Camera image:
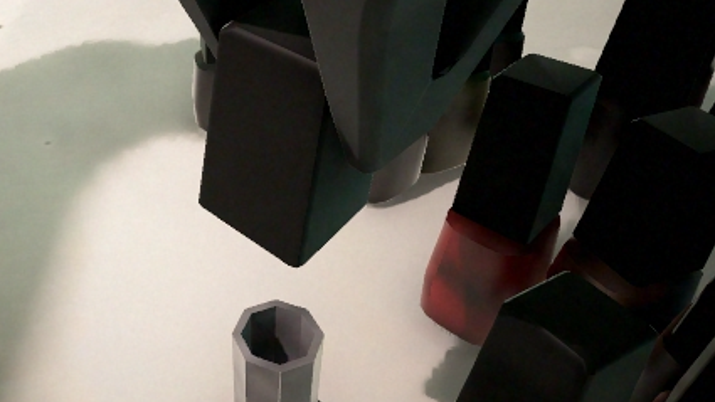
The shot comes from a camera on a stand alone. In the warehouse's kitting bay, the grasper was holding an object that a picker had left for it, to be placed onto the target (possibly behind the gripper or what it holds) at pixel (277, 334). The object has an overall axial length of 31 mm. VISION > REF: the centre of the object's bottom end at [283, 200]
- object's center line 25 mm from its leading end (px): [305, 63]
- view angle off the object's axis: 45.2 deg
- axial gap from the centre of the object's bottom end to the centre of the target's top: 21.8 mm
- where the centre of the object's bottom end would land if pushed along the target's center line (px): [280, 296]
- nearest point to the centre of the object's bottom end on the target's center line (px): [280, 237]
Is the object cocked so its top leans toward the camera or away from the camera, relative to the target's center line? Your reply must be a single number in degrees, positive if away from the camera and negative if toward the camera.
-6.0
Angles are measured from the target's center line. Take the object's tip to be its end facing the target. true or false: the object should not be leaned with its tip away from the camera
true
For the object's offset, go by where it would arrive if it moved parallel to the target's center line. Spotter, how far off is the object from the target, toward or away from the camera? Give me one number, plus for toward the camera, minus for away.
-8.4 mm
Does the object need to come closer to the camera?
Yes.
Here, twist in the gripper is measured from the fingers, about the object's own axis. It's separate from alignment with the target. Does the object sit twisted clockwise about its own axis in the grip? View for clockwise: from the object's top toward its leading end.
no
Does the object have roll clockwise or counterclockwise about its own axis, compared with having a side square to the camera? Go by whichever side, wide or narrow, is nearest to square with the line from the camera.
clockwise
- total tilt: 7.8 deg
